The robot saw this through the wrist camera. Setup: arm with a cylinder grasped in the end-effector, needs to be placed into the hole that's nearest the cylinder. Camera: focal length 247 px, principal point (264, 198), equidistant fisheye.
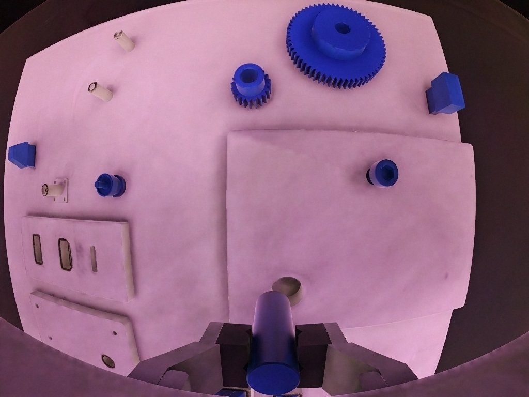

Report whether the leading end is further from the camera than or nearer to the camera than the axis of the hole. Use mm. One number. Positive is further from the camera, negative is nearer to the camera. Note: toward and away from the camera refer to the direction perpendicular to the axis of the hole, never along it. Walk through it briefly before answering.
Leading end at (273, 305), hole at (287, 292)
Gap along the axis ≈ 10.7 mm
Pushed straight in, it lands at (273, 296)
Its miss has a component of 3.6 px further from the camera
Scale that way ≈ 1.79 px/mm
Offset = 3.6 / 1.79 = 2.0 mm
=> +2.0

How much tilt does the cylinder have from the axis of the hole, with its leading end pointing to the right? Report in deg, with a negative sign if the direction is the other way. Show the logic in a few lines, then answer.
Leading end at (273, 305)
30 mm back along its center line: (273, 344)
If it were straight, that would be at (272, 338)
The difference has a component of 0.1 px to the left
At about 2.8 px/mm, that's 0.1 / 2.8 = 0.0 mm
Its back end leans asin(0.0 / 30) = 0° that way
=> 0

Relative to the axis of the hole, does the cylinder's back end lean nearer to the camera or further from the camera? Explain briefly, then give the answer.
If it were straight, the cylinder would be seen about 25° from end-on
It's seen about 29° from end-on
Its back end leans 29 - 25 = 4° further from the camera, so its leading end points nearer to the camera
=> further

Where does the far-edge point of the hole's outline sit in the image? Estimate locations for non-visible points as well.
(287, 307)

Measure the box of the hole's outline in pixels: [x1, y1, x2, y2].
[270, 276, 303, 306]

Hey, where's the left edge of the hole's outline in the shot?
(270, 293)

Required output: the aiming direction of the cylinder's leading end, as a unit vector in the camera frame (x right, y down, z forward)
[0.03, -0.08, 1.00]

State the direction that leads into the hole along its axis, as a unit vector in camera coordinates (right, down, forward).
[0.04, 0.00, 1.00]
